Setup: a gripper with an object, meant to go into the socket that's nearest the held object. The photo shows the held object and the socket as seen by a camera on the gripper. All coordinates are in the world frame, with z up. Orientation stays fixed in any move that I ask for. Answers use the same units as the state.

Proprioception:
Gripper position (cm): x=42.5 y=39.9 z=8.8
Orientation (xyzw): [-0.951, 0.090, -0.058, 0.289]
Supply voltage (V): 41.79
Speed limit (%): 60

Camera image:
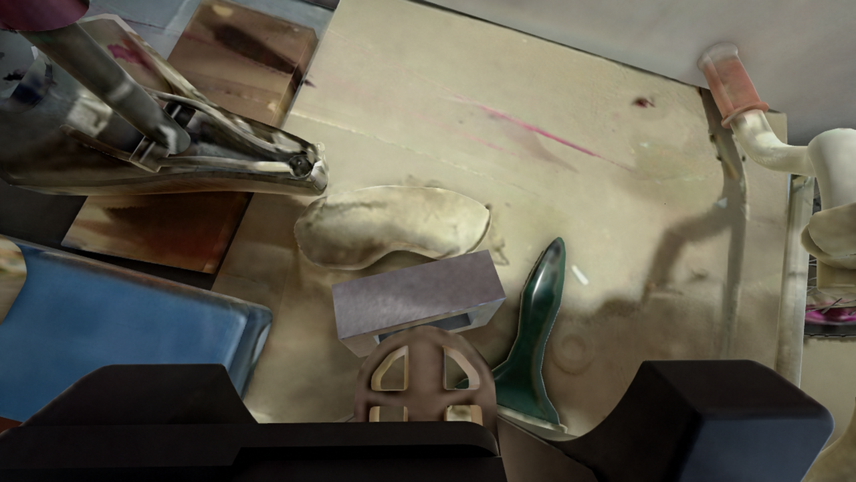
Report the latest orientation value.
[-0.951, 0.090, -0.058, 0.289]
